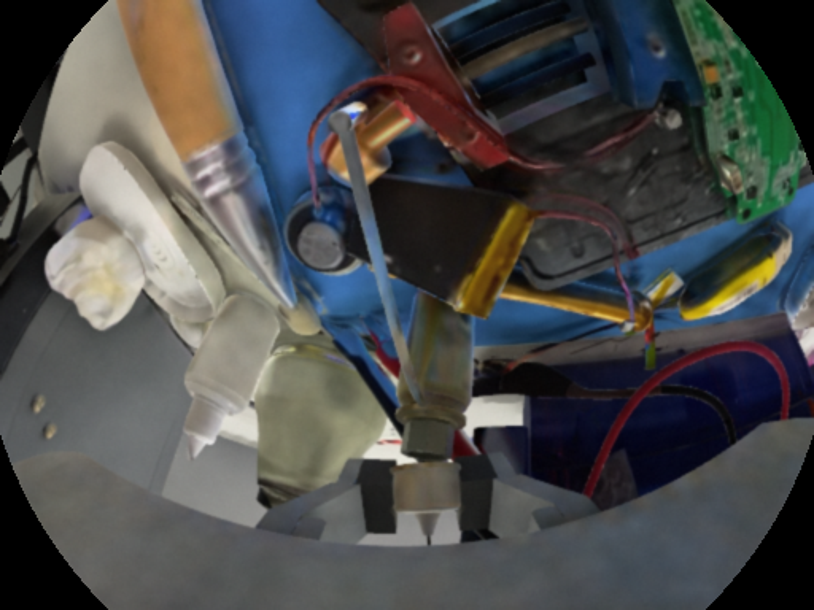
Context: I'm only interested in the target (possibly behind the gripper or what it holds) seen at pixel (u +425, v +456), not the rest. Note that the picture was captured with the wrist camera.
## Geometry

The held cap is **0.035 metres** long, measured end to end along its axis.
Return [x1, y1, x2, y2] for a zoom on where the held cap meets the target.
[330, 410, 490, 570]
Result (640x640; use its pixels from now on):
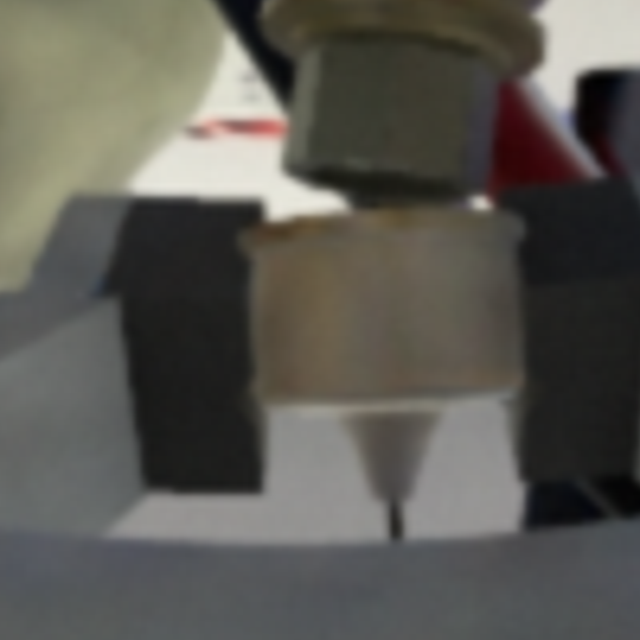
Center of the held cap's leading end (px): [381, 234]
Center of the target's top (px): [382, 184]
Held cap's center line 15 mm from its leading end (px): [390, 441]
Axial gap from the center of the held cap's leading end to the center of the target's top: 2.8 mm
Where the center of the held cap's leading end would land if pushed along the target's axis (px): [386, 196]
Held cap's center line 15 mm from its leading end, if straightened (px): [349, 439]
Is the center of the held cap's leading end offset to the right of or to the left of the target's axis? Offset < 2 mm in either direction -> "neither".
neither
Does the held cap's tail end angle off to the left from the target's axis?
No
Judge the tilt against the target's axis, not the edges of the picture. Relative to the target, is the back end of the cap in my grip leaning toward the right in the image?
Yes
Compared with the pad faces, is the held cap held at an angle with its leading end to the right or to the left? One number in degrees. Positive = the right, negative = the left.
0
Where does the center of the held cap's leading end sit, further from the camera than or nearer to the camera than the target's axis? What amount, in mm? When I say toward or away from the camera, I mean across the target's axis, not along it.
Hard to tell from this view: somewhere between 2.0 mm nearer and 8.0 mm further. I'd look again from closer, or from another side.
